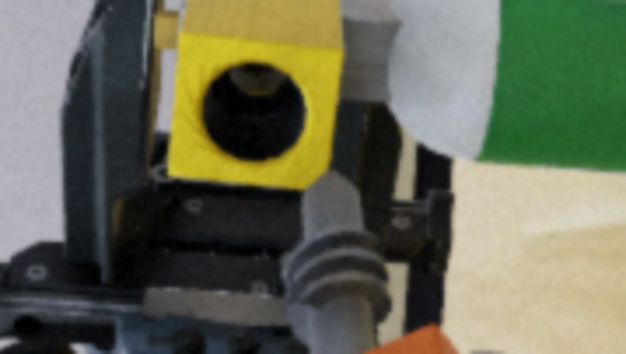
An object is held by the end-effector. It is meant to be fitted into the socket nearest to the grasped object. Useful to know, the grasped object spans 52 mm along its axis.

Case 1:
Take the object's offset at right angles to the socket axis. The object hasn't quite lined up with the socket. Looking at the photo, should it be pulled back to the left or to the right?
It should be pulled back to the left.

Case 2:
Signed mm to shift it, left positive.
9.2 mm

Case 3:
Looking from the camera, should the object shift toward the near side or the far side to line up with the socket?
Near side

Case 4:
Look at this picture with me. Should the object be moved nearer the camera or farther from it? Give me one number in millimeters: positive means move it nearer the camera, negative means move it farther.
+7.4 mm

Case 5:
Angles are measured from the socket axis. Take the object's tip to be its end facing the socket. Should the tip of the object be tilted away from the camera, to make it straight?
Yes
